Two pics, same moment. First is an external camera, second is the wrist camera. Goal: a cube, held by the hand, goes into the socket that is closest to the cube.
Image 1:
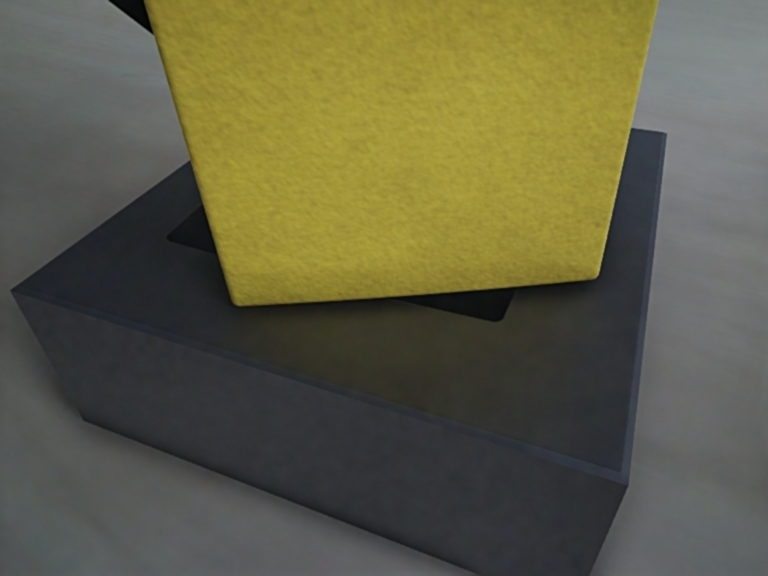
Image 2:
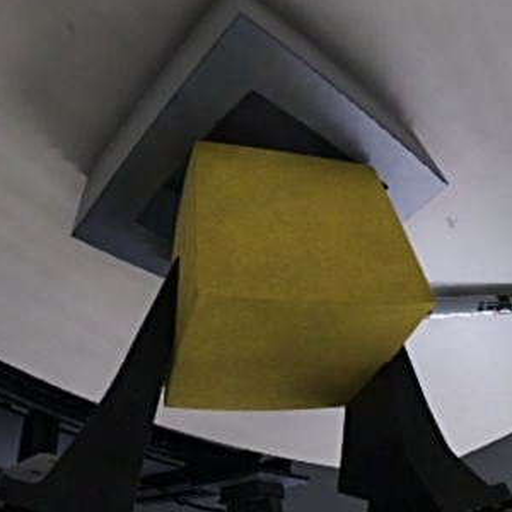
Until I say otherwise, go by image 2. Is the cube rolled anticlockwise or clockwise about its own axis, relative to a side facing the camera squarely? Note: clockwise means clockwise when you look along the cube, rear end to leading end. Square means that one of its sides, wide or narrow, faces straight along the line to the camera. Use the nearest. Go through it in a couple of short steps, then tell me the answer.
Across its leading end, its midline runs from [178, 210] to [345, 229]
Square to the camera, that would run from [180, 234] to [350, 206]
So it's rolled about 21° clockwise
Final answer: clockwise

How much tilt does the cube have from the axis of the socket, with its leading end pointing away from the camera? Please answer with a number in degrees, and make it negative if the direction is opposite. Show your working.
If it were straight, the cube would be seen about 44° from end-on
It's seen about 44° from end-on
Its rear end leans 44 - 44 = 0°
Final answer: 0

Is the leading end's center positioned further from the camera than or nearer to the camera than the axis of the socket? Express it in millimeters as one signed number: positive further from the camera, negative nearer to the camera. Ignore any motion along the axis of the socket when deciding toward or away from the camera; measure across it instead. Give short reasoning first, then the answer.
Image 2: leading end at [265, 221], socket at [263, 206]
Image 1: leading end at [400, 200], socket at [386, 188]
Let g be the gap along the axis, d the offset away from image 2's camera, and s the offset to the right in image 2
s ≈ -0.1 mm
In image 2 it looks 5.5 mm out along the axis: 0.68 g + 0.74 d = 5.5
In image 1 it looks -2.5 mm out along the axis: 0.86 g - 0.46 d + 0.21 s = -2.5
Solving: g = 0.7 mm, d = 6.8 mm
Final answer: 6.8

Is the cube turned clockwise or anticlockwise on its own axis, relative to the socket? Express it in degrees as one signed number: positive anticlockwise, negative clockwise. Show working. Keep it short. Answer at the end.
Across its leading end, its midline runs from [178, 210] to [345, 229]
Matched to the socket, that would run from [193, 181] to [324, 253]
So it's rolled about 26° anticlockwise
Final answer: 26
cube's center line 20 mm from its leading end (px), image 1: [398, 105]
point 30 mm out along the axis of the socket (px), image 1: [382, 41]
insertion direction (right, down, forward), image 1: [0.03, 0.77, 0.64]
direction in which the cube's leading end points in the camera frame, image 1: [0.04, 0.77, 0.64]
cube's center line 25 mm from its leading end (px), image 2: [274, 275]
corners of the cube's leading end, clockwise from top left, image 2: [191, 137], [376, 164], [318, 280], [169, 267]
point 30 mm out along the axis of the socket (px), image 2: [275, 272]
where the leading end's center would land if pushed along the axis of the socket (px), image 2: [265, 219]
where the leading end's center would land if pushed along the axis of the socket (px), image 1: [400, 203]
